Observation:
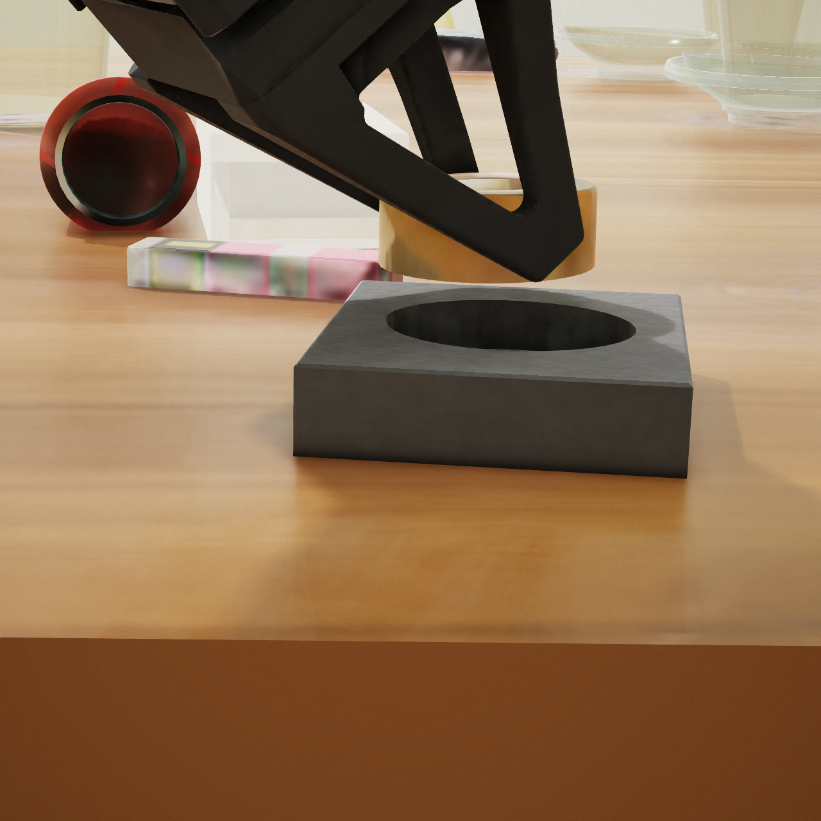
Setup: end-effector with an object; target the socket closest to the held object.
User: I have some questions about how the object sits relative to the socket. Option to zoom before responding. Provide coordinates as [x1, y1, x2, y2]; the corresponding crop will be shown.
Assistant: [260, 20, 720, 480]
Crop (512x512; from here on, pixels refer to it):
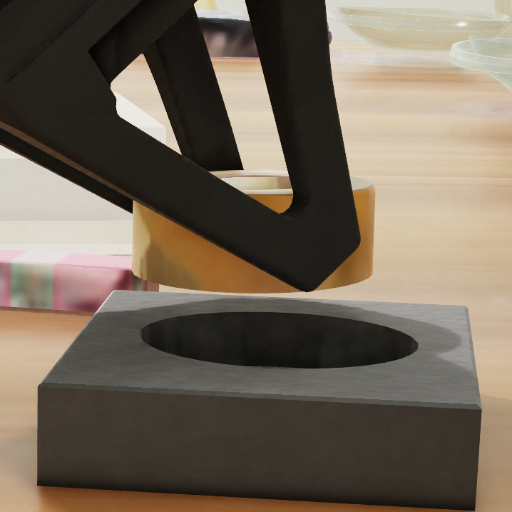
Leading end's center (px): x=251, y=271
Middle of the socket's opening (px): x=277, y=338
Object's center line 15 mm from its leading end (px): x=251, y=194
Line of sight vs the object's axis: 79°
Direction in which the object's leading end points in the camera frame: [0.01, 0.96, 0.28]
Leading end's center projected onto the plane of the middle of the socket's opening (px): x=250, y=315
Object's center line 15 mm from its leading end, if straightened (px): x=254, y=194

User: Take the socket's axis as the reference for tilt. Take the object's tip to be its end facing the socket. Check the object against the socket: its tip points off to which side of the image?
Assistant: Right

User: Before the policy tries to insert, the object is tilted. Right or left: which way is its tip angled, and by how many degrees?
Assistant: Right, 2 degrees

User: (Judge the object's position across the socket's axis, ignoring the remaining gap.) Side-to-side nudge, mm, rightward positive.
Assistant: 5.4 mm

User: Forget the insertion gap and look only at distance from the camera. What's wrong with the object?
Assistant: Too far from the camera.

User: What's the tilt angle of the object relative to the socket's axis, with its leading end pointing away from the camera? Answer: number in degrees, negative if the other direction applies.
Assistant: 1
